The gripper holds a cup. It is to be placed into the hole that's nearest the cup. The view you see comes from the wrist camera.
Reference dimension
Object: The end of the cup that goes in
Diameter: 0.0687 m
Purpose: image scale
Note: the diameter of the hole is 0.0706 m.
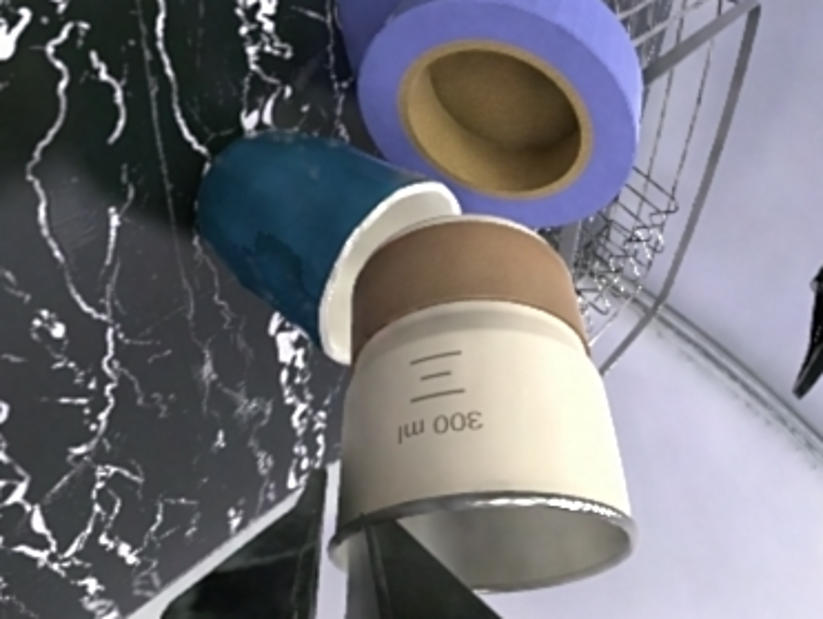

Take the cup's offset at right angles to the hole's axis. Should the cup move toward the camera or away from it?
away
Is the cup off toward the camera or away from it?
toward
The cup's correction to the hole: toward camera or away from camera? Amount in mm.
Away from camera, 3.9 mm.
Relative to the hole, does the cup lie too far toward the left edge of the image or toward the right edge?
It lies too far toward the right edge.
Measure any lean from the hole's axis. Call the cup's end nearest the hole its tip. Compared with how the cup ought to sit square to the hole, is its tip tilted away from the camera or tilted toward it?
Away from the camera
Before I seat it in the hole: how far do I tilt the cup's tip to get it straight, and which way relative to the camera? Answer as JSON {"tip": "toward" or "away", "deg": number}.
{"tip": "toward", "deg": 6.7}
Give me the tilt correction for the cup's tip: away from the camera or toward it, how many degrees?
Toward the camera, 6.7°
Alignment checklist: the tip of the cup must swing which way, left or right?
right
